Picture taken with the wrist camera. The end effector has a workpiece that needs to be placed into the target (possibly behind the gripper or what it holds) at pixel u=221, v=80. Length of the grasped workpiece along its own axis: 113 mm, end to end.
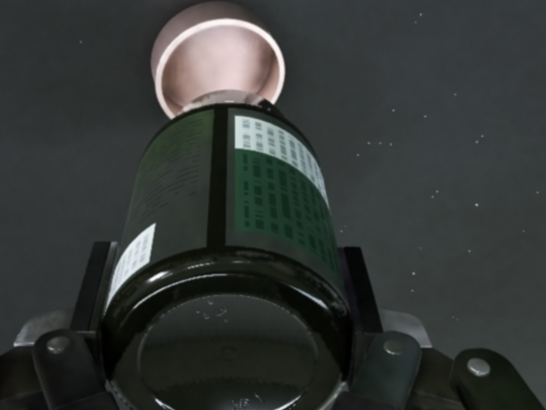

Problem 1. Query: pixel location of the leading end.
(230, 147)

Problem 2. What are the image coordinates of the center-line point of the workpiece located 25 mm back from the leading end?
(230, 181)

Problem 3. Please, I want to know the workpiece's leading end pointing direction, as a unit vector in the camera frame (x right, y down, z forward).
[-0.03, -0.52, 0.85]

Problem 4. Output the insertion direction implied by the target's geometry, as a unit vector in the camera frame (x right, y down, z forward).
[-0.24, -0.60, 0.76]

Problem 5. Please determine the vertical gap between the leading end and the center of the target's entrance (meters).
0.0323

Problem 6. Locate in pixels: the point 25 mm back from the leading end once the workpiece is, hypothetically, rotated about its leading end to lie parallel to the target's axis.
(245, 187)

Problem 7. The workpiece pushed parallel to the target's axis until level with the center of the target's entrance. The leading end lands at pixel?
(214, 103)

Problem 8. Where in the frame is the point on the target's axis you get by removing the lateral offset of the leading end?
(238, 123)

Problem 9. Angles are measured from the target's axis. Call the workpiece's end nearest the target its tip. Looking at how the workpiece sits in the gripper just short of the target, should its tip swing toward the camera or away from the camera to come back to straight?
Its tip should swing 10.5° toward the camera.

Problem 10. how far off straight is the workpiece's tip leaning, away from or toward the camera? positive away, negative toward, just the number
+10.5°

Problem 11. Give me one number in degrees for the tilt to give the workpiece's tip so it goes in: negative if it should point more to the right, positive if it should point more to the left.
+9.5°

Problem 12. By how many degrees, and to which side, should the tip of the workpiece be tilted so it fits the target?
9.5° to the left

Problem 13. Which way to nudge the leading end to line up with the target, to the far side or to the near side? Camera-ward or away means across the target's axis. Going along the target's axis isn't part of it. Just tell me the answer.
Near side

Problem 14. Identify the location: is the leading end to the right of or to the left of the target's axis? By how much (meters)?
0.0061 m left
